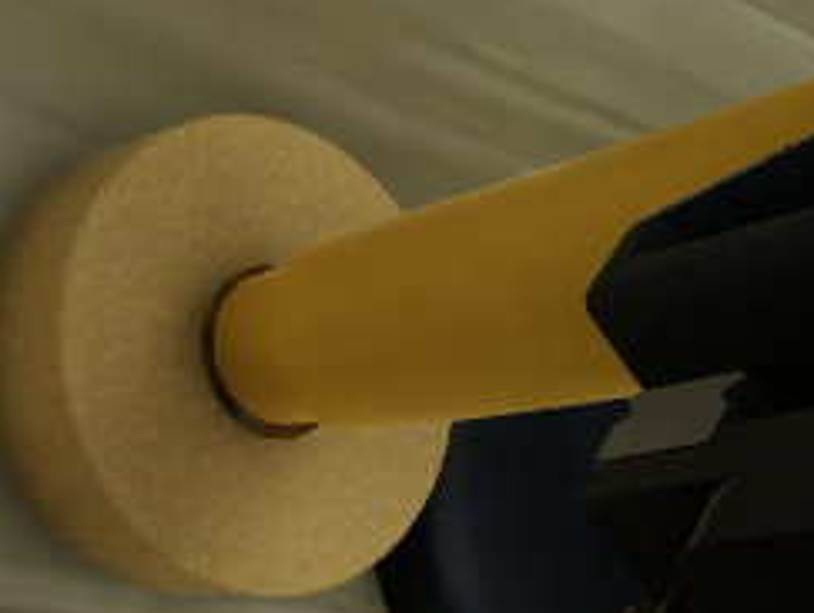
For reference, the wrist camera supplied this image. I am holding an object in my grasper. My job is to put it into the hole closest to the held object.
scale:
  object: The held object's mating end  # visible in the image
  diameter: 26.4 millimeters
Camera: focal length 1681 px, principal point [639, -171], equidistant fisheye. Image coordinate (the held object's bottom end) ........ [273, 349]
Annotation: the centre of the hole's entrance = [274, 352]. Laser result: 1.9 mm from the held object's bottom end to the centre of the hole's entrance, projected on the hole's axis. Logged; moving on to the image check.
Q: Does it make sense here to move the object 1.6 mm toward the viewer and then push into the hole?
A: No. That move goes the wrong way. Shift the object 1.6 mm away from the viewer. Then guide it straight in.
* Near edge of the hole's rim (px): [203, 364]
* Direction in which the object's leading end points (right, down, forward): [-0.75, 0.34, 0.57]
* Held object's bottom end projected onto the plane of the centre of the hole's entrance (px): [266, 350]
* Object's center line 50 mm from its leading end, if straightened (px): [488, 309]
